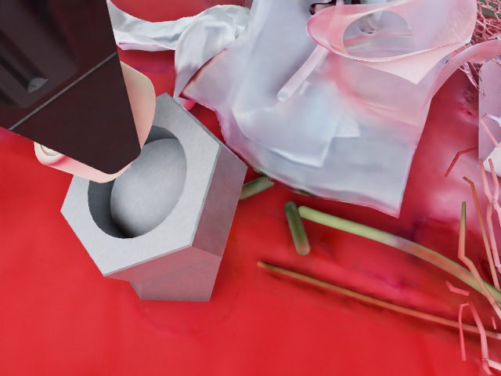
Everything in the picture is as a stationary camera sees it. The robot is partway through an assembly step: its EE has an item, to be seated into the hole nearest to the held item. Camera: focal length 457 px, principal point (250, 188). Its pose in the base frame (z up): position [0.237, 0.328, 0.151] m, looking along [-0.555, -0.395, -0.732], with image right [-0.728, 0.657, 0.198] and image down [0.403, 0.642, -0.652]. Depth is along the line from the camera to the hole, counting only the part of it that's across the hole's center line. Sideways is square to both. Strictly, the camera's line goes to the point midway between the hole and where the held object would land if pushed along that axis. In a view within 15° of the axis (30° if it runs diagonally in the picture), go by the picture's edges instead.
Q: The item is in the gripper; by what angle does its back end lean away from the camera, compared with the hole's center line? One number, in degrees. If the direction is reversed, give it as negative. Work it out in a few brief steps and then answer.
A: Leading end at (119, 128)
10 mm back along its center line: (91, 115)
If it were straight, that would be at (97, 114)
The difference has a component of 5.0 px away from the camera
At about 2.33 px/mm, that's 5.0 / 2.33 = 2.1 mm
Its back end leans asin(2.1 / 10) = 12° that way, so its leading end points toward the camera
Final answer: 12

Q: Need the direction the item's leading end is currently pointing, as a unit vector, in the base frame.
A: [-0.75, 0.28, -0.60]

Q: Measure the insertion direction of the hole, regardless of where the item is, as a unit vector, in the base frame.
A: [-0.65, 0.11, -0.75]

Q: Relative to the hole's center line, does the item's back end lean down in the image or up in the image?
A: down

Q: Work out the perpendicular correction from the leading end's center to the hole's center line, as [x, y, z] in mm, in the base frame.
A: [7.3, 13.3, -4.5]

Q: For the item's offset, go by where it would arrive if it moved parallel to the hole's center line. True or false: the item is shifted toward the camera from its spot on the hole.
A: False

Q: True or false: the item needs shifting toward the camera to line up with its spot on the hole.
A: True

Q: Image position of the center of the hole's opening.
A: (135, 180)

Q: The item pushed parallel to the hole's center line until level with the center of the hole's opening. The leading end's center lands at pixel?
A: (131, 136)
